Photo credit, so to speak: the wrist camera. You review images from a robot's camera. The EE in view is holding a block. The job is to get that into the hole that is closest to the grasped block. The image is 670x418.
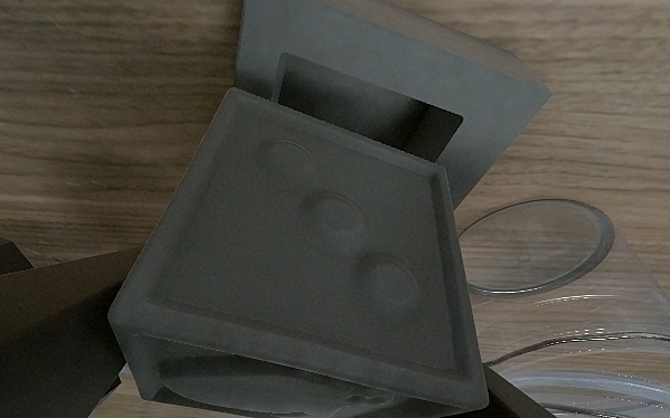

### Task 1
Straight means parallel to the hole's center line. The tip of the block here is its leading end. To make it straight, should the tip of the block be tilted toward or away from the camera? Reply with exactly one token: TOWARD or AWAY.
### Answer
AWAY
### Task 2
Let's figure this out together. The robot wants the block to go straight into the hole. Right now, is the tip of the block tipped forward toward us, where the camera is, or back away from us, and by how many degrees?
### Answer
Forward toward us, 6 degrees.
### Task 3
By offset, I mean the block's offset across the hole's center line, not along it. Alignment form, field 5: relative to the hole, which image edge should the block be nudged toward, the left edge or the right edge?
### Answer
Right edge
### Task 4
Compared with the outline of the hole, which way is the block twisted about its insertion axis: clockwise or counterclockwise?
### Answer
It's twisted clockwise.
